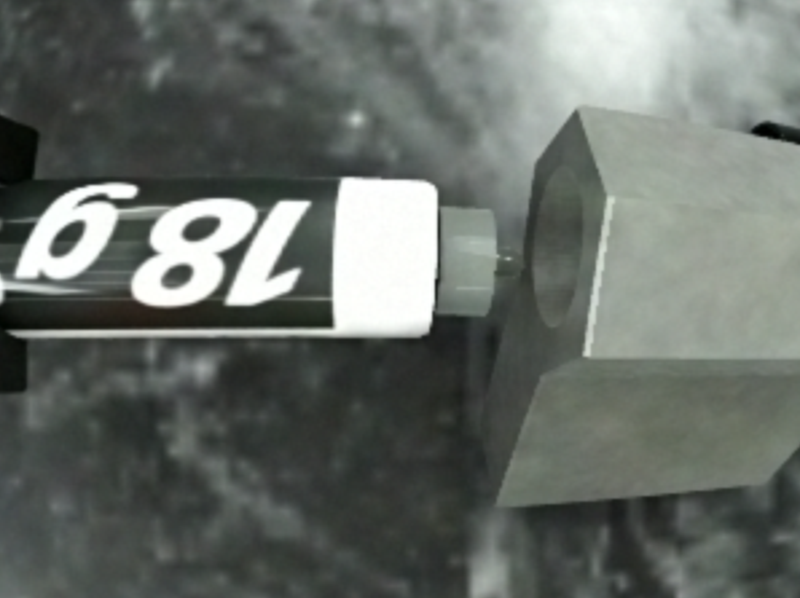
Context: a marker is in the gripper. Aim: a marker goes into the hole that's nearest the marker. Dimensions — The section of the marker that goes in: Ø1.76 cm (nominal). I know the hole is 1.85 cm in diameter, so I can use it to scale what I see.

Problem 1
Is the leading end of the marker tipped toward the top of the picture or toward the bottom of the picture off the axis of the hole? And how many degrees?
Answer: 1 degree up

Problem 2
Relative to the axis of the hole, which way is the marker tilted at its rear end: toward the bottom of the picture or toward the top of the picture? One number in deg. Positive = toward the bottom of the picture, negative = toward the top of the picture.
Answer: +1

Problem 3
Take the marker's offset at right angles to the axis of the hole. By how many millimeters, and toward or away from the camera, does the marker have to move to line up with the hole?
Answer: 4 mm toward the camera.

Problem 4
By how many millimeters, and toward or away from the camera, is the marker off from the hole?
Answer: 4 mm away from the camera.

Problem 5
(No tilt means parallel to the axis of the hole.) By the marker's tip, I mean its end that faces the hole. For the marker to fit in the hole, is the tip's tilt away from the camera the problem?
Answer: No

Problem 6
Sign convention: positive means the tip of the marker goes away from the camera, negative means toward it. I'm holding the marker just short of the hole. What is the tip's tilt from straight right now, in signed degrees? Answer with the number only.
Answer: -3
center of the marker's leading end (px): [524, 263]
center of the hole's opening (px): [555, 246]
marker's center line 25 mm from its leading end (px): [310, 257]
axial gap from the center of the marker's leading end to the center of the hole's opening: 3 mm
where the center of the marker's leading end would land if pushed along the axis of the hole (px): [544, 264]
